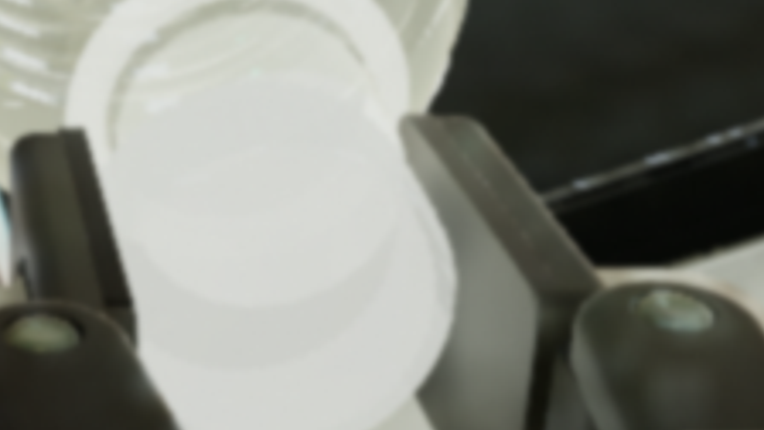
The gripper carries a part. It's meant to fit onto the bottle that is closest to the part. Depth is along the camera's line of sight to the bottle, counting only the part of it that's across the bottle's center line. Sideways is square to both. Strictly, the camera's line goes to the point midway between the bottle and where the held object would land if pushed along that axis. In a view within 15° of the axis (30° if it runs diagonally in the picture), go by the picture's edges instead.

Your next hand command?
Tilt the part's tail end 7.2° away from the viewer, pivoting on its leading end. Shift the part 3.2 mm to the right and 1.0 mm toward the viewer. Then guide it straight on.

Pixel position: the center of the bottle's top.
(270, 192)

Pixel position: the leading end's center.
(248, 238)

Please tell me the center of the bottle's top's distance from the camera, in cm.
17.1 cm

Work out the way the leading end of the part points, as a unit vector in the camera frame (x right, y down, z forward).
[-0.02, -0.40, 0.92]

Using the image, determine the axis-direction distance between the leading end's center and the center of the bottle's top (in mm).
3.9 mm

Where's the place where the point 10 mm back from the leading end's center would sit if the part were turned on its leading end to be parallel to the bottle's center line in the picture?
(273, 304)

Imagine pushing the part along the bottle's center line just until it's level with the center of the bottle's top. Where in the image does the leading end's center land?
(239, 215)
